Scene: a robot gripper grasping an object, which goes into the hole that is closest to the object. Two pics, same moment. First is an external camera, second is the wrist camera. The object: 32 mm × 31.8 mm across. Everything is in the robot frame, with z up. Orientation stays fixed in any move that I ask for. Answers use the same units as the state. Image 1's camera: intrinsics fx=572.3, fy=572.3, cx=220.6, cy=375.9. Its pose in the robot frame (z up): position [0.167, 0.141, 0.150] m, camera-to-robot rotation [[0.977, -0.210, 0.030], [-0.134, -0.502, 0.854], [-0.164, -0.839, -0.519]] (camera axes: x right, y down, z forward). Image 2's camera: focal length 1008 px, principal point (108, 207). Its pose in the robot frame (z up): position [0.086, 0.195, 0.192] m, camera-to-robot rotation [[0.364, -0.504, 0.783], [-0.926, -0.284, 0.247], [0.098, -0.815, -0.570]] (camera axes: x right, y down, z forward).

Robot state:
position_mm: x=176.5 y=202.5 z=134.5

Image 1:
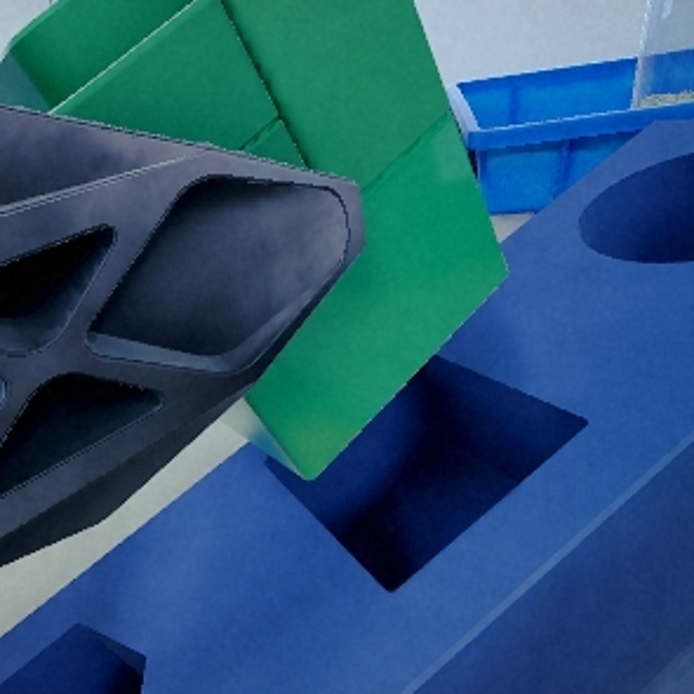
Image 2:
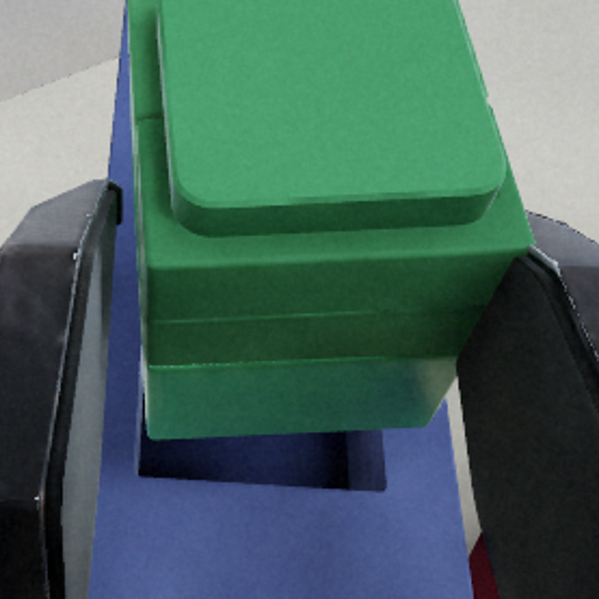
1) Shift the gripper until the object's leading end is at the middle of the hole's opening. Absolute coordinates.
x=187.3 y=203.1 z=114.3
